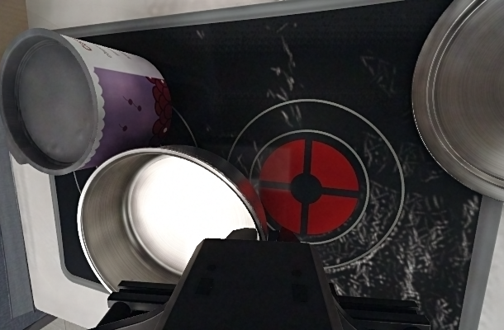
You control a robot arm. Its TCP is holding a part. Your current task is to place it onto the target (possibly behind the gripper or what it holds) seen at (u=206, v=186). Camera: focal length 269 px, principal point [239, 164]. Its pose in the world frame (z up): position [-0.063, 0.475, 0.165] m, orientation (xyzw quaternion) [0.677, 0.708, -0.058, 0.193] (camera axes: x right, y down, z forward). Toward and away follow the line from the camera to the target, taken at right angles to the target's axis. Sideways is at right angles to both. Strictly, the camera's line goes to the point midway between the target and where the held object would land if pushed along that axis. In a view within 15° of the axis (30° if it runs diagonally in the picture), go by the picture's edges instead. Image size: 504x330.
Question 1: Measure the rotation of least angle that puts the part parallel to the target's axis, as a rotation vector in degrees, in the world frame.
[7, -6, 0]

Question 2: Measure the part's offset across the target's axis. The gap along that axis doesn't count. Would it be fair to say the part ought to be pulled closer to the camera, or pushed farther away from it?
pulled

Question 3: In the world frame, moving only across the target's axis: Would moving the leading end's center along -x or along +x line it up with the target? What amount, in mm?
16.7 mm -x

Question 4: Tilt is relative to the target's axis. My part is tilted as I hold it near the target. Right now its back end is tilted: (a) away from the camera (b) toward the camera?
b

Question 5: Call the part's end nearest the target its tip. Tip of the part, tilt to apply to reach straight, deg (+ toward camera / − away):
2°

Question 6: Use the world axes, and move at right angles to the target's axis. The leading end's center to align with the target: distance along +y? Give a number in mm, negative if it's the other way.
+3.9

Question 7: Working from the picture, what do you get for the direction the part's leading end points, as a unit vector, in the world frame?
[-0.10, -0.12, -0.99]

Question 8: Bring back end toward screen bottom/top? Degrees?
Toward screen top, 9°

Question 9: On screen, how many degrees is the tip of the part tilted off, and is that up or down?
9°, up

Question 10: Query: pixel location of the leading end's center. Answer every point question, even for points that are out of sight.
[190, 219]

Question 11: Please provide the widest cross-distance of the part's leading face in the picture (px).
149

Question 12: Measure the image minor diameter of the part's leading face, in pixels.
123

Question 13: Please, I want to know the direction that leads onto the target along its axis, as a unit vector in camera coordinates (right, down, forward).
[0.35, -0.18, 0.92]

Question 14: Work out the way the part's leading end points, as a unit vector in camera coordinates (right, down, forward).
[0.23, -0.29, 0.93]

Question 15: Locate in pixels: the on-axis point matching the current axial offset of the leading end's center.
[195, 192]

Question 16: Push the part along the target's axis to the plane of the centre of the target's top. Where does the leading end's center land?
[200, 212]

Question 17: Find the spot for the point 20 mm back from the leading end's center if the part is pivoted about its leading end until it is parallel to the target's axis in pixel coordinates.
[169, 233]
